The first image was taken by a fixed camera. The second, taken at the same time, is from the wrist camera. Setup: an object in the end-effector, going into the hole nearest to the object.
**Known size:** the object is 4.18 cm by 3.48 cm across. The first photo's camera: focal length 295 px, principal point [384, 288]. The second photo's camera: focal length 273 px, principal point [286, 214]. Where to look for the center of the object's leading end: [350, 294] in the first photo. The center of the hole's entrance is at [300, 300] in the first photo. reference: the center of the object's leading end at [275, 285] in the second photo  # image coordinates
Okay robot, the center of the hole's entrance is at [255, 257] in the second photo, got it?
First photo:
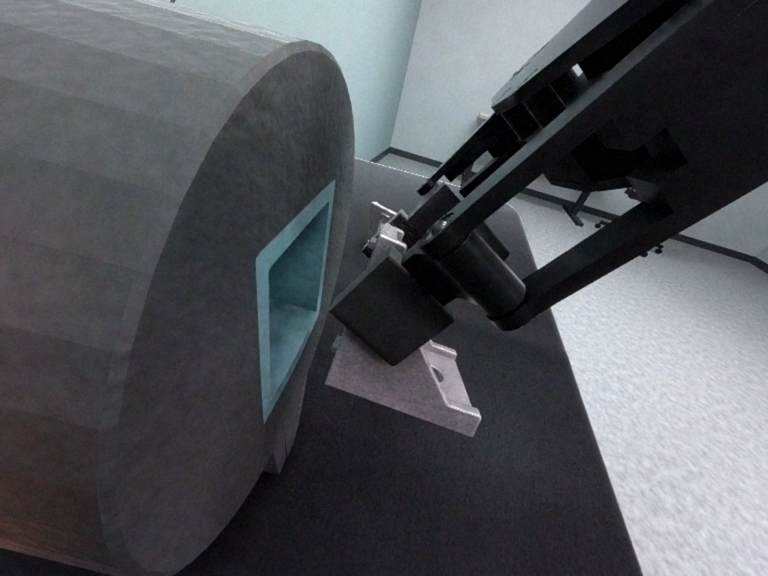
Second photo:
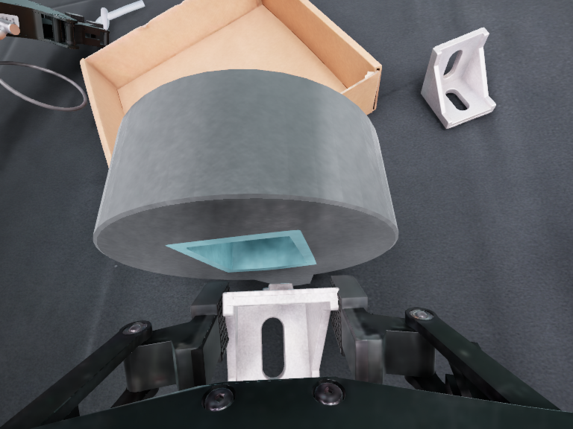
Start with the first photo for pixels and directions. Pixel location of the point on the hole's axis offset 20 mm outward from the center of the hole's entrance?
[375, 320]

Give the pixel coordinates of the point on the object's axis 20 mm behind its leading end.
[416, 319]

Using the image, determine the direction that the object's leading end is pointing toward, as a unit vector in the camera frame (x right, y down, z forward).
[-0.94, -0.35, -0.05]

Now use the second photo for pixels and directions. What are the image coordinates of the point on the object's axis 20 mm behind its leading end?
[277, 345]

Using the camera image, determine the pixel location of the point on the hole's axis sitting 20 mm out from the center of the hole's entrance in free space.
[255, 311]

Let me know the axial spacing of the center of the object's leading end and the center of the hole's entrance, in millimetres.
11.6 mm

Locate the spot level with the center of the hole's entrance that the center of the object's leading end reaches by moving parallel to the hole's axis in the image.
[274, 255]

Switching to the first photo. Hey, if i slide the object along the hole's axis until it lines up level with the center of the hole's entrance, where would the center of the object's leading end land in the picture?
[310, 284]

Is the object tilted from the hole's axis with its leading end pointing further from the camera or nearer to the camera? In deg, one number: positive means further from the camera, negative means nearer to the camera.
-2.7

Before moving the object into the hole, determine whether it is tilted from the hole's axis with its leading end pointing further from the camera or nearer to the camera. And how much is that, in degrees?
nearer, 2.7 degrees

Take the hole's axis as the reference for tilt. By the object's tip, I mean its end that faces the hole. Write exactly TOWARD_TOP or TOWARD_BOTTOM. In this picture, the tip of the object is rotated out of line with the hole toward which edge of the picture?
TOWARD_TOP

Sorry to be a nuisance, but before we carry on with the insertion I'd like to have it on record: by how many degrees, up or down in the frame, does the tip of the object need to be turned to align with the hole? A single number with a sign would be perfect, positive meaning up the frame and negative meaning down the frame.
-5.1°

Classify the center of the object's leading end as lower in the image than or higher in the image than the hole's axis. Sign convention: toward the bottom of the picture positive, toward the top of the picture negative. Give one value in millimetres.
-4.8

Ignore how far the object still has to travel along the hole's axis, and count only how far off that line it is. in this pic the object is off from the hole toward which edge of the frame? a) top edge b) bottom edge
a

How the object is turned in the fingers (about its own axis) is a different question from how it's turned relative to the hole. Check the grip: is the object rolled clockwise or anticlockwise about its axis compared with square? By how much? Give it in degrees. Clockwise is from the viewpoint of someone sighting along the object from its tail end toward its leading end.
clockwise, 8.6 degrees

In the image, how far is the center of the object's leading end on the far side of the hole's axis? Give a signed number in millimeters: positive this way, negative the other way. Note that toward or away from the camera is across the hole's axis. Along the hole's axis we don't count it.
5.9

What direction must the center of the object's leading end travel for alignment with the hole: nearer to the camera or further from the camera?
nearer

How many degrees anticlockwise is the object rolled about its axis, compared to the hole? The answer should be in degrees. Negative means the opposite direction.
-19.9
